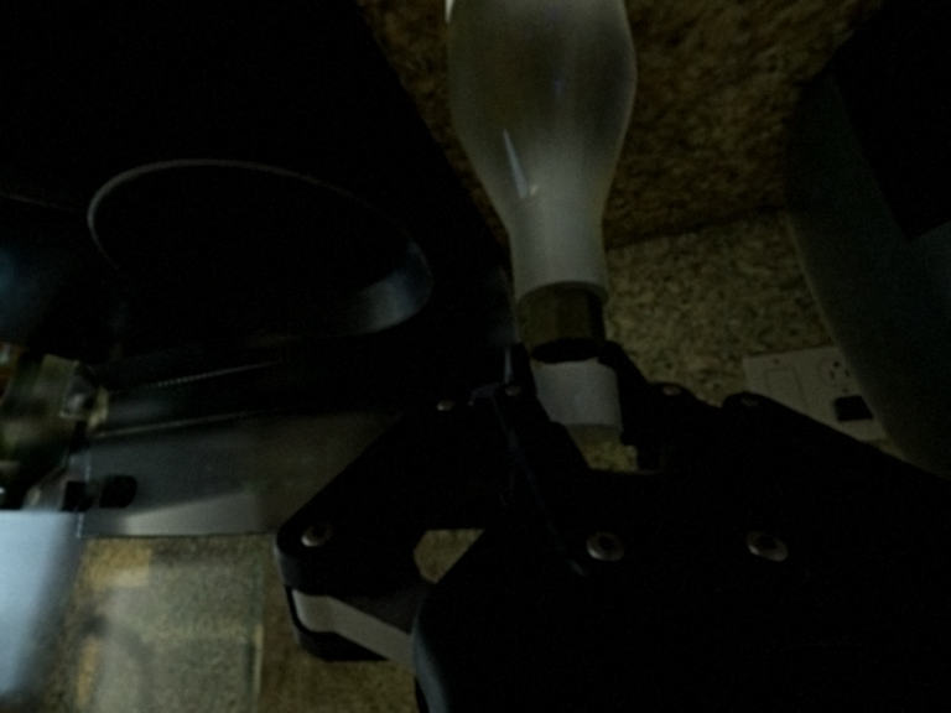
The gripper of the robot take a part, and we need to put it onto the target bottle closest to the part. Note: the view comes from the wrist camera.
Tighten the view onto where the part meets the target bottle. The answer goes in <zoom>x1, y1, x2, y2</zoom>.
<zoom>490, 310, 650, 470</zoom>
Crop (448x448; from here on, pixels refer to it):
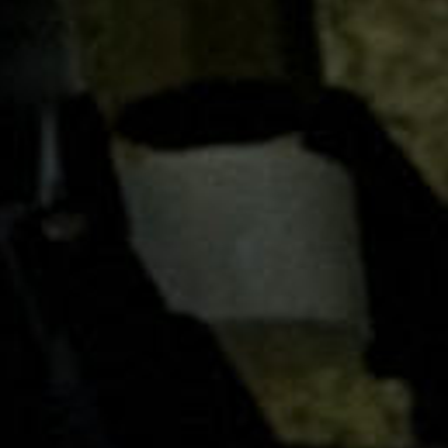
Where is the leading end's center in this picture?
(220, 199)
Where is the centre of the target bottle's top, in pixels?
(216, 118)
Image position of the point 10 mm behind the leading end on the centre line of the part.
(229, 277)
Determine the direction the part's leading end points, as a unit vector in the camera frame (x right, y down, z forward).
[-0.01, -0.90, 0.43]
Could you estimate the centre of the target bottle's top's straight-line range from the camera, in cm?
14.6 cm
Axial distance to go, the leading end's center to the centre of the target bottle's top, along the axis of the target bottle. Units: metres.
0.0063 m
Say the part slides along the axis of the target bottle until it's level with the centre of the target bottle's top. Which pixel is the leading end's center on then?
(215, 150)
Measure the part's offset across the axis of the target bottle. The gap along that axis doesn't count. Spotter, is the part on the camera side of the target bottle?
No
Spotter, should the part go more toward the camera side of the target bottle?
Yes
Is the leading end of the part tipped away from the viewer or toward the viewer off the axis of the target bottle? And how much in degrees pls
4.5° away
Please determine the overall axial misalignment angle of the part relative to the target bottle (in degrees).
4.5
